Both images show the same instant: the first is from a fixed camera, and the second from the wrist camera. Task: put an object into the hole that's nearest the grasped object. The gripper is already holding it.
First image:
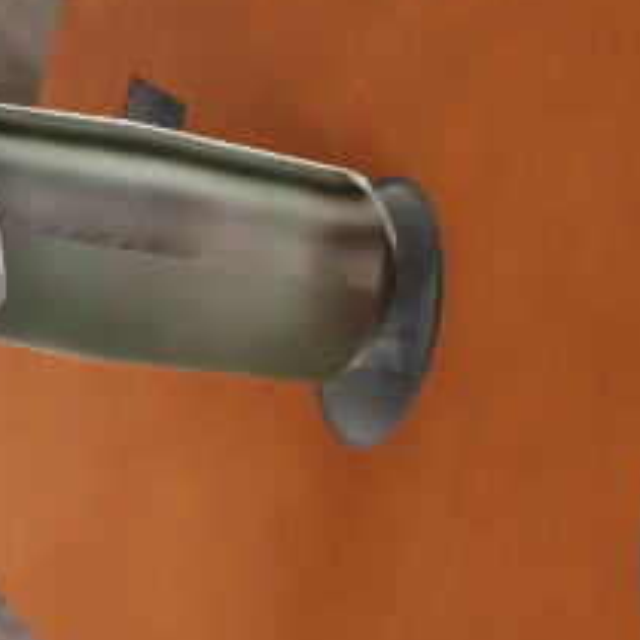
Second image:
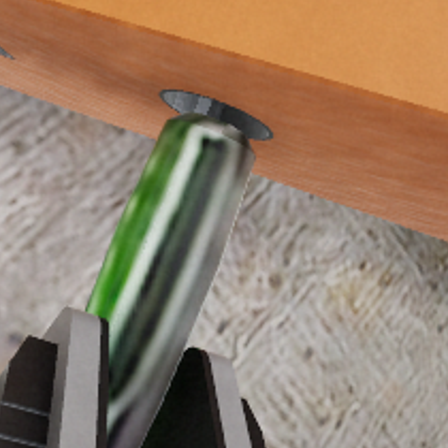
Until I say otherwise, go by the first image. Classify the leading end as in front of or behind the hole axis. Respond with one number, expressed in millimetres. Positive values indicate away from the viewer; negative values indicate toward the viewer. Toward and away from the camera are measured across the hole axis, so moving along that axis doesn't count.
-2

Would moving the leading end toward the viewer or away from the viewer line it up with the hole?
Away

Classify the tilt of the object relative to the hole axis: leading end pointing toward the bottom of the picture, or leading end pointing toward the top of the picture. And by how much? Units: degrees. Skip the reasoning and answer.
0°

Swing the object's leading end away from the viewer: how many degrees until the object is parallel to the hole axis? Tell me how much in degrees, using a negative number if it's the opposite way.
1

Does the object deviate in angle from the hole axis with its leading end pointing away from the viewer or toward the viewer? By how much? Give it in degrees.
1° toward

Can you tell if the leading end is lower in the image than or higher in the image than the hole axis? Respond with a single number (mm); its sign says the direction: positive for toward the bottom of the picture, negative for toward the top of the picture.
-2

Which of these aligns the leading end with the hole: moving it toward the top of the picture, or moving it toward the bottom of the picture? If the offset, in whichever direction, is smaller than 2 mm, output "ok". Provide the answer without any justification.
Down
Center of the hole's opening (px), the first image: (374, 312)
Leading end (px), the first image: (362, 282)
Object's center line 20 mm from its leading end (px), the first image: (156, 249)
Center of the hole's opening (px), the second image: (215, 116)
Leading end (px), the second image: (215, 126)
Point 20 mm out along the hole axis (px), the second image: (180, 208)
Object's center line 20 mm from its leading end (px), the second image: (177, 221)
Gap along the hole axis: 3 mm
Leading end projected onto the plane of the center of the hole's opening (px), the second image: (220, 114)
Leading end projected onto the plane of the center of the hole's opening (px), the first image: (388, 287)

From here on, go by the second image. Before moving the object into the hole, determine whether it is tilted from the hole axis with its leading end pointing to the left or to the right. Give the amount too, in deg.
1° right

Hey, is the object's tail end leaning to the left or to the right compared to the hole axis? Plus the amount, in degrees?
1° left

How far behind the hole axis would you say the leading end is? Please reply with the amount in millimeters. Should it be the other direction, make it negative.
-3

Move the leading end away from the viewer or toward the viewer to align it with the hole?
Away
